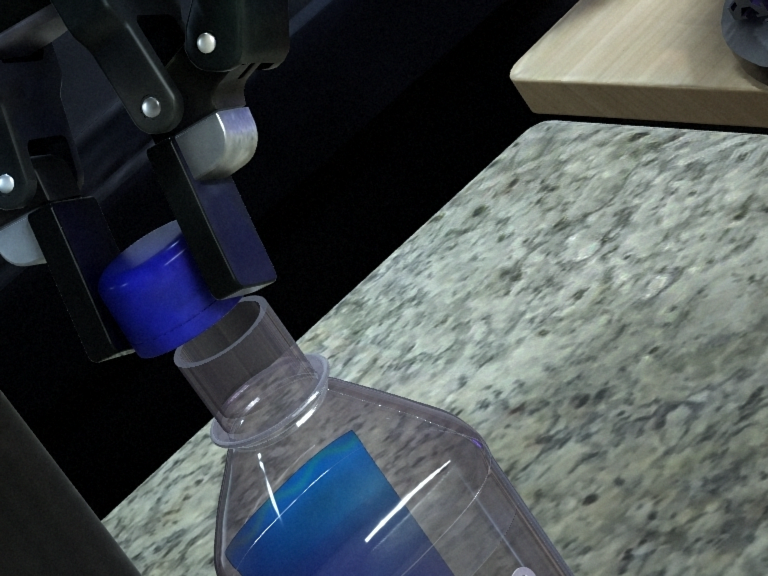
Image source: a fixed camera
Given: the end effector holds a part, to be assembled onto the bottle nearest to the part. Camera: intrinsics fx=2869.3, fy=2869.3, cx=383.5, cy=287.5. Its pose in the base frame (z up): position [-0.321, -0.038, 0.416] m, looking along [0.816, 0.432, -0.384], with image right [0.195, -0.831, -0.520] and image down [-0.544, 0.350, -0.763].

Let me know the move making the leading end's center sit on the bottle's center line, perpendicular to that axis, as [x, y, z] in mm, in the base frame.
[1.4, -3.0, 0.0]
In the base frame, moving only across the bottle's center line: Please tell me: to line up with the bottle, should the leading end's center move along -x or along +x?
+x
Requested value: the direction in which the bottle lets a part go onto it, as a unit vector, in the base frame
[0.00, 0.00, -1.00]
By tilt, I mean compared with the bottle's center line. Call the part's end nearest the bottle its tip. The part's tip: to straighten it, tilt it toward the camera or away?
Away, by 7°.
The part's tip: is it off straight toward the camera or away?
Toward, by 7°.
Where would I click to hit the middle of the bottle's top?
(220, 331)
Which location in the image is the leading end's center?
(193, 319)
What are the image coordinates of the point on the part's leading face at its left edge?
(138, 356)
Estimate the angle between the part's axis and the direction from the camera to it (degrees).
76°
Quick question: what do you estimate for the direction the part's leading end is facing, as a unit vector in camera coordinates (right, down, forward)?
[0.53, 0.80, 0.27]
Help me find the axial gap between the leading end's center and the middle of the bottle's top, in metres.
0.0060 m
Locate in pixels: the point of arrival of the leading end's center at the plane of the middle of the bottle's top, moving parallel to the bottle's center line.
(208, 339)
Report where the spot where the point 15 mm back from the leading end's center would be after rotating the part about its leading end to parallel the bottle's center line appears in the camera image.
(157, 268)
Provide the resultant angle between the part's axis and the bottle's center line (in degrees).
7°
